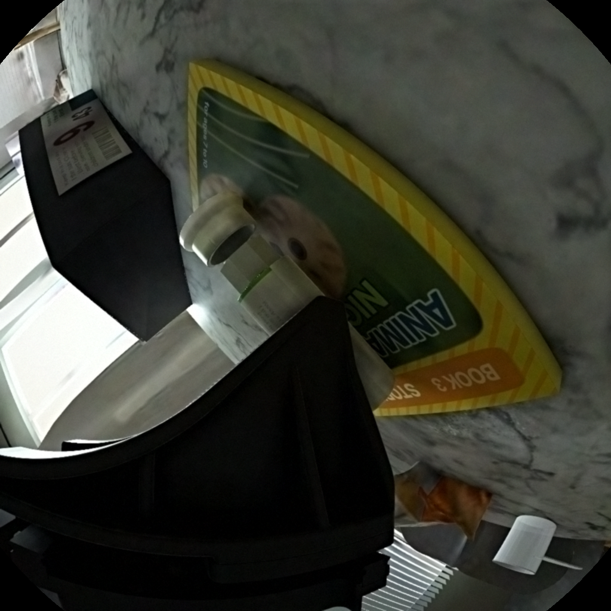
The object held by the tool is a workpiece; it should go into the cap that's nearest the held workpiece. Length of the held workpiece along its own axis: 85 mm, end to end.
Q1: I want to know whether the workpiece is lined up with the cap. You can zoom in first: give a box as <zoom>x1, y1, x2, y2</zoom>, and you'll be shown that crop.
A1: <zoom>180, 200, 330, 350</zoom>
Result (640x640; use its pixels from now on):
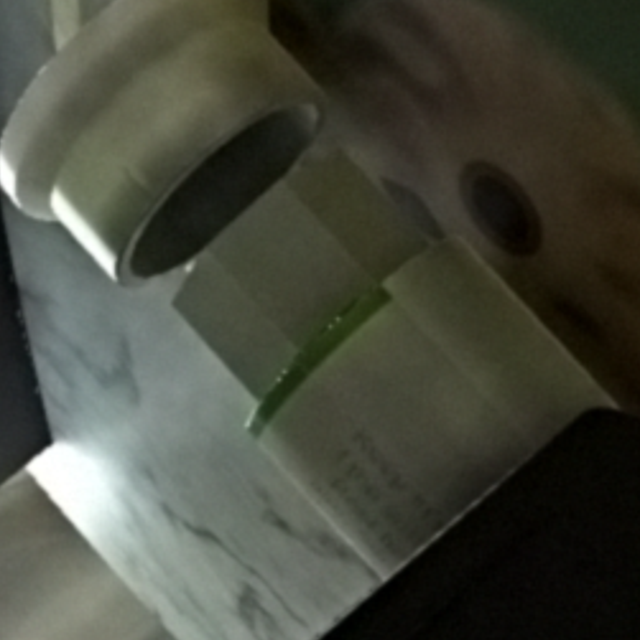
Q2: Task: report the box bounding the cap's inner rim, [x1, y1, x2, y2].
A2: [129, 103, 317, 277]
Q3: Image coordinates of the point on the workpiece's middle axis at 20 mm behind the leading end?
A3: [395, 378]
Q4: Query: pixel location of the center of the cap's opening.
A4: [224, 192]
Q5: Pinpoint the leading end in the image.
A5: [262, 233]
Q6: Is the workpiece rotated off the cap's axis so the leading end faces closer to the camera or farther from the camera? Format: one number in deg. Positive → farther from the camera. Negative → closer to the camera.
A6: 0.9
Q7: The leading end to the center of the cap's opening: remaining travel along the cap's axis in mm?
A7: 6.4 mm
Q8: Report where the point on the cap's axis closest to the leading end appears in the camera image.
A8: [265, 236]
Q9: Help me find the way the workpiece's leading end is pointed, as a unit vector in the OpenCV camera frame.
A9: [-0.67, -0.74, -0.05]
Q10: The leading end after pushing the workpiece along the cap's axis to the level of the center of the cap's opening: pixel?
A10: [221, 188]
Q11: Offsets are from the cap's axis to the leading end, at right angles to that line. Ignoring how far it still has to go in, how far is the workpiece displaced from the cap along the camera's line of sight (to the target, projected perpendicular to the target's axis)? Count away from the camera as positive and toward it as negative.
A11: -1.7 mm
